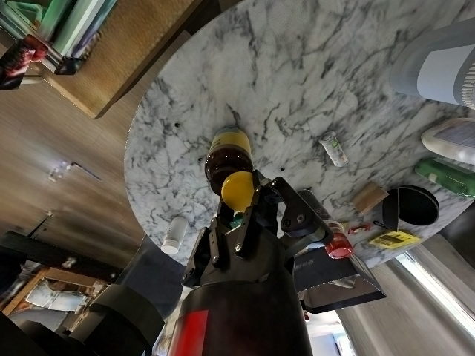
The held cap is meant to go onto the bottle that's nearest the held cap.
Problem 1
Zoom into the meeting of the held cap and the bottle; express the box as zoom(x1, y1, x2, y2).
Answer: zoom(190, 130, 290, 230)
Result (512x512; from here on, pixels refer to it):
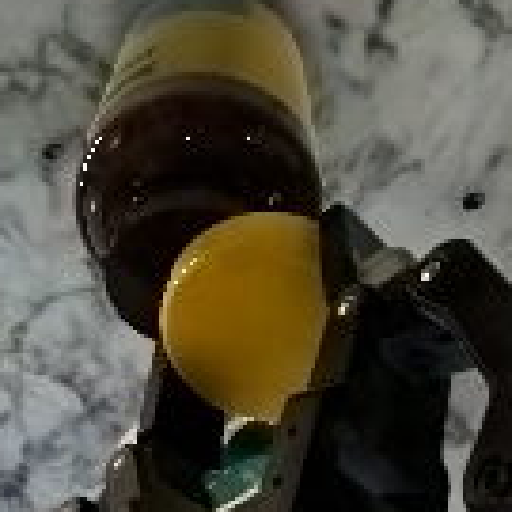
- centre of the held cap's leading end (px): x=273, y=308
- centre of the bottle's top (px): x=192, y=283
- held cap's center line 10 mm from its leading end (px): x=269, y=330
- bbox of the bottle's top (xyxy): [103, 206, 280, 350]
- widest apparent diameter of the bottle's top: 178 px
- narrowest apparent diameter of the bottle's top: 141 px
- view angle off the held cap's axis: 34°
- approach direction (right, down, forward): [0.00, -0.56, 0.83]
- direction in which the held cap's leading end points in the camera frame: [0.12, -0.48, 0.87]
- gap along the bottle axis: 12.0 mm
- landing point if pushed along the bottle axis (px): x=271, y=280
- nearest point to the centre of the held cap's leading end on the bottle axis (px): x=190, y=310
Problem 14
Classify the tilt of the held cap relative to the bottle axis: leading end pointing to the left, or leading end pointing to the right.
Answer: right
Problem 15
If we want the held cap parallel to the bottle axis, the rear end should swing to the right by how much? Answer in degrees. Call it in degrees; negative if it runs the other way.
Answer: 7
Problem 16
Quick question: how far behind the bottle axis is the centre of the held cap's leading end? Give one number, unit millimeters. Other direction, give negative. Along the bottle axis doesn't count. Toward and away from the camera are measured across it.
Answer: -1.3
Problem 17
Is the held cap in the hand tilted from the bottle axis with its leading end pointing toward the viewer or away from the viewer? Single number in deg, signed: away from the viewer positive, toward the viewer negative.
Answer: 5
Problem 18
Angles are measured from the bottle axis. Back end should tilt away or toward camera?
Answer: away
